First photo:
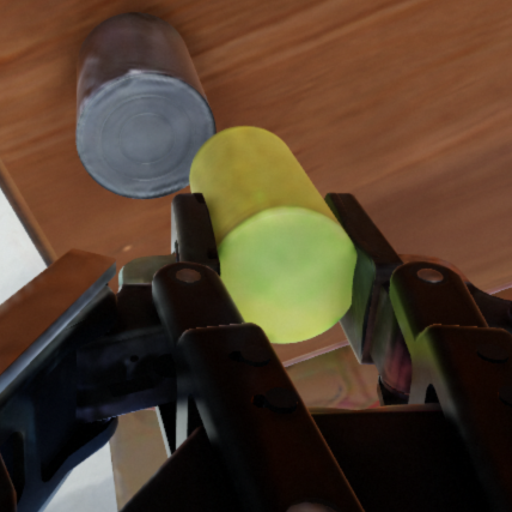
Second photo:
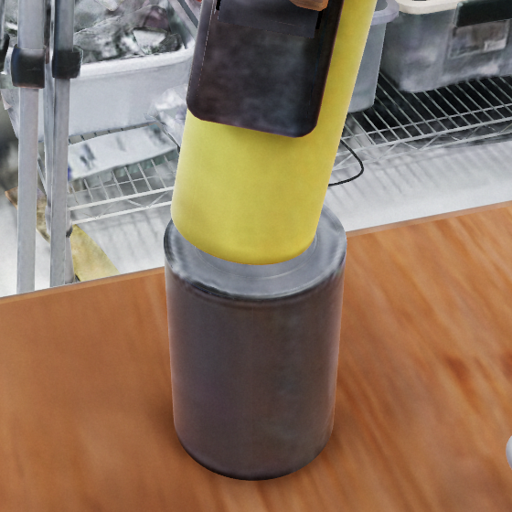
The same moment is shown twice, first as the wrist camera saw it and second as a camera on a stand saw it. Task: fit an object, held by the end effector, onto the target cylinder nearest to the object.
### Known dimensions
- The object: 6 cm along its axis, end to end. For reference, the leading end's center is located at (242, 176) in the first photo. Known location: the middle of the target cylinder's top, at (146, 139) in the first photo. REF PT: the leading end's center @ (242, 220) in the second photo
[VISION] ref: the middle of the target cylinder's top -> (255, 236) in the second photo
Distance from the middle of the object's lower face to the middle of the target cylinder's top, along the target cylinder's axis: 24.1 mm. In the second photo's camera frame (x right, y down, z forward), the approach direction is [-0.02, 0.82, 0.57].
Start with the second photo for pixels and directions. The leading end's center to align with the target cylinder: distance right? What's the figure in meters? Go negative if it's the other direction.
+0.0027
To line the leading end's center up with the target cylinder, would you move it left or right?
Right
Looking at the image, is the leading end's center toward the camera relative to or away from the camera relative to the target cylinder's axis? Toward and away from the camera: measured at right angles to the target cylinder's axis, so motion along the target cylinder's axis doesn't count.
Toward
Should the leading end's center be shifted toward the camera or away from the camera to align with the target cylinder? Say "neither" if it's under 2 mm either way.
Away
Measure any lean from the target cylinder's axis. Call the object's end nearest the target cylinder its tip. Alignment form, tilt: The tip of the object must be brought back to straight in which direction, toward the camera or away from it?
The tip must be brought back 3° away from the camera.
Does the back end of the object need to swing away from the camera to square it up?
No
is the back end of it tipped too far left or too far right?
right
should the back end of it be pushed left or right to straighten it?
left
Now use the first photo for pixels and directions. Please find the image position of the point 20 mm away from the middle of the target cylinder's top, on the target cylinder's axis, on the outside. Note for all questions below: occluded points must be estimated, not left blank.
(152, 171)
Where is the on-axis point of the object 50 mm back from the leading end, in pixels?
(276, 256)
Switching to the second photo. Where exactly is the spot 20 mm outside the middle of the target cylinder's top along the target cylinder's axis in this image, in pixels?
(255, 167)
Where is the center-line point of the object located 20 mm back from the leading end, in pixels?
(261, 136)
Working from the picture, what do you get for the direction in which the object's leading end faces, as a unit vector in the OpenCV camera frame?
[-0.19, 0.83, 0.52]
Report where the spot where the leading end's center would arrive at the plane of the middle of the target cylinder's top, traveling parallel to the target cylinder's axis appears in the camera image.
(242, 308)
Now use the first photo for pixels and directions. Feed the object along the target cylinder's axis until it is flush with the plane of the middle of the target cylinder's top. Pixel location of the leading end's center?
(226, 137)
